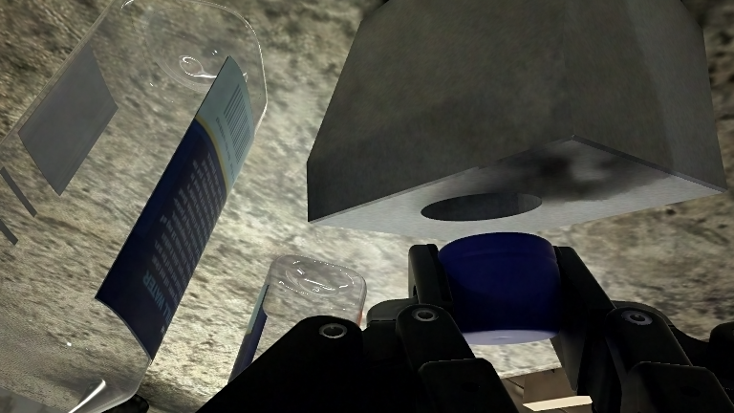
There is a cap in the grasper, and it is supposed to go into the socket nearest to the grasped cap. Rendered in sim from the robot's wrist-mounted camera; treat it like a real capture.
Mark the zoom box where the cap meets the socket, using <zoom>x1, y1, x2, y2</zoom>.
<zoom>370, 130, 640, 400</zoom>
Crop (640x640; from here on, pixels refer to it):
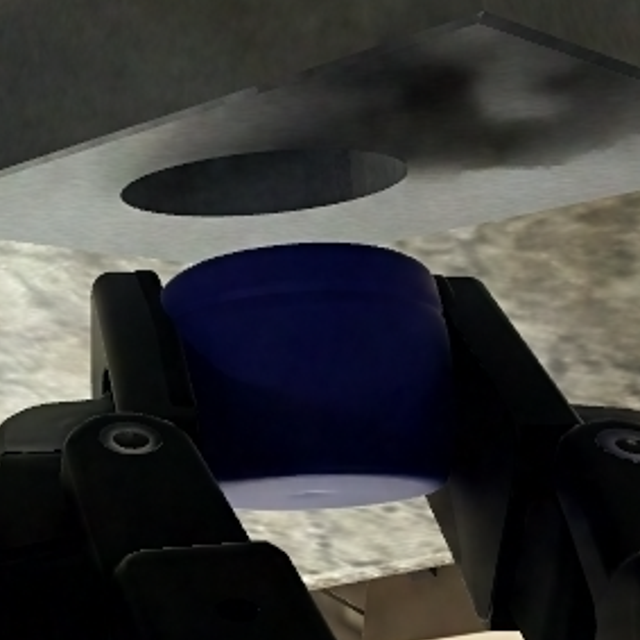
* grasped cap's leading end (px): (292, 280)
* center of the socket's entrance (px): (261, 186)
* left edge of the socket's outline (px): (121, 199)
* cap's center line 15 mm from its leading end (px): (305, 415)
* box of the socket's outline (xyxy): [120, 148, 408, 216]
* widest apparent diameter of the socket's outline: 289 px
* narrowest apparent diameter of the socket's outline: 63 px
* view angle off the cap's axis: 74°
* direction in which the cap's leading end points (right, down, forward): [-0.02, -0.93, 0.35]
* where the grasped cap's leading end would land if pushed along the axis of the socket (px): (283, 182)

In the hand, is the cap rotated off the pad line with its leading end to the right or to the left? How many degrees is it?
2° left

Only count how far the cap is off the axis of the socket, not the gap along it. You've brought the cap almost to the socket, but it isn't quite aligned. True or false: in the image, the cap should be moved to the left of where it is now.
True

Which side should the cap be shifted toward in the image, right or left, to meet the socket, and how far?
Left, 2 mm

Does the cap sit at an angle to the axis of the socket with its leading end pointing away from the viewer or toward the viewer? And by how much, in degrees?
7° away

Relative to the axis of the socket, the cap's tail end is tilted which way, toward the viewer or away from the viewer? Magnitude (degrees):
7° toward
